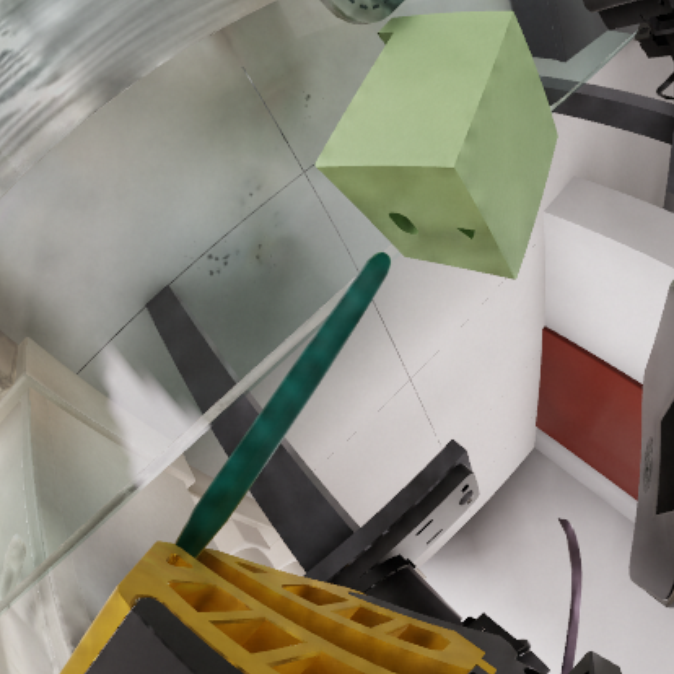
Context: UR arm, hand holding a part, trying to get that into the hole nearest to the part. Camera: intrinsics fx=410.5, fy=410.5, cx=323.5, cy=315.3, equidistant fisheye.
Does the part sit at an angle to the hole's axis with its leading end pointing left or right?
Right
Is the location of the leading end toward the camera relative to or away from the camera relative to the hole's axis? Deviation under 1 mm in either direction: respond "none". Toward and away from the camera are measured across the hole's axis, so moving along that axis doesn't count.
Away
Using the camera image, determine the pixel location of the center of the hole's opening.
(403, 223)
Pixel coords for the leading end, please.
(385, 255)
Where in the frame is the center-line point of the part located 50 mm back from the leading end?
(243, 467)
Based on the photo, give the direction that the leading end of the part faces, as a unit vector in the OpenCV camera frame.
[0.55, -0.83, 0.09]
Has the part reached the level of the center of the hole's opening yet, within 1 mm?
No
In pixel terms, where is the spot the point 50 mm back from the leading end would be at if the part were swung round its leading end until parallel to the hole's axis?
(274, 486)
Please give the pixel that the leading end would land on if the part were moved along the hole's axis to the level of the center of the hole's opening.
(399, 225)
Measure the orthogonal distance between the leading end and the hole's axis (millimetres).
1.8 mm
